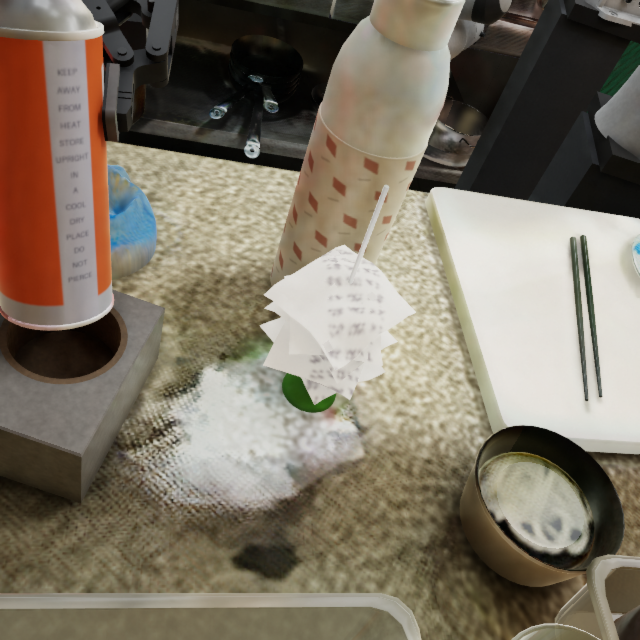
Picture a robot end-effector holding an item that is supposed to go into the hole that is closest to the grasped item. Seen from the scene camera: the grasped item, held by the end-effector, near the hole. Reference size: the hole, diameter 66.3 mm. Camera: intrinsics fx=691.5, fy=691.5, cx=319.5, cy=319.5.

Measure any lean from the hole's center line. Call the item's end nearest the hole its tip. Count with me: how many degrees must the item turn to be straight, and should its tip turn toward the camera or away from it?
19 degrees, away from the camera.
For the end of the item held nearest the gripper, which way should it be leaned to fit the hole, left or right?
right
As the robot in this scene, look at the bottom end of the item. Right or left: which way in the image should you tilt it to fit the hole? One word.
left
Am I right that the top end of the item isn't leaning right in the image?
Yes
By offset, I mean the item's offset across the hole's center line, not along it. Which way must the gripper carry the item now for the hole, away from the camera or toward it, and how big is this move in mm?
Toward the camera, 11.7 mm.
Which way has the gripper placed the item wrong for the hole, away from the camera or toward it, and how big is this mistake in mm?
Away from the camera, 11.7 mm.
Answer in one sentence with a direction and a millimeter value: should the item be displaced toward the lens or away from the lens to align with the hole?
It should be displaced 11.7 mm toward the lens.
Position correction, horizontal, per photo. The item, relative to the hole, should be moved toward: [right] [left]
Right
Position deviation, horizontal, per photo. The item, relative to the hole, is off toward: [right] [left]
Left
